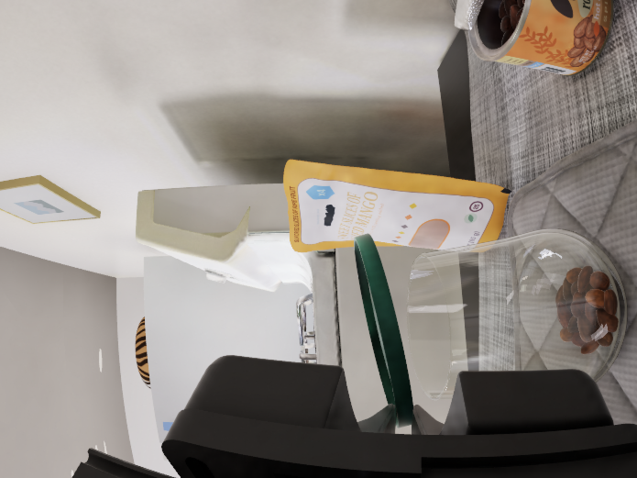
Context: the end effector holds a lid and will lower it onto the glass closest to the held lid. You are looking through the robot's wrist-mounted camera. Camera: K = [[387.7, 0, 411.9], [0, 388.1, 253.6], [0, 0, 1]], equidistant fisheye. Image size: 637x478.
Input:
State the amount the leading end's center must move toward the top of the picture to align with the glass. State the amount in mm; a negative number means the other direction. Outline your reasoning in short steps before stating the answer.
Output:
Leading end at (387, 329), glass at (424, 327)
Gap along the axis ≈ 18.1 mm
Pushed straight on, it lands at (424, 326)
Its miss has a component of 0.8 px toward the top of the picture
Scale that way ≈ 2.11 px/mm
Offset = 0.8 / 2.11 = 0.4 mm
Answer: -0.4
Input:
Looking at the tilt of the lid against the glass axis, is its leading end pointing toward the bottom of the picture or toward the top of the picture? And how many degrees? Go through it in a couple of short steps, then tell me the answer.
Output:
Leading end at (387, 329)
10 mm back along its center line: (365, 334)
If it were straight, that would be at (365, 331)
The difference has a component of 3.0 px toward the bottom of the picture
At about 2.19 px/mm, that's 3.0 / 2.19 = 1.4 mm
Its tail end leans asin(1.4 / 10) = 8° that way, so its leading end points toward the top of the picture
Answer: Up, 8°
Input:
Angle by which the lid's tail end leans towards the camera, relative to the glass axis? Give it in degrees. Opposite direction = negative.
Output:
-6
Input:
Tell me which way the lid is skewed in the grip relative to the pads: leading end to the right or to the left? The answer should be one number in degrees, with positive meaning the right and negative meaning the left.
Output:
+73
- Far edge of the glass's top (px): (406, 328)
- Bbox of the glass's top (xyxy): [405, 252, 450, 400]
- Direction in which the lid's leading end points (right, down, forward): [0.96, -0.19, 0.19]
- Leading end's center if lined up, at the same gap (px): (386, 330)
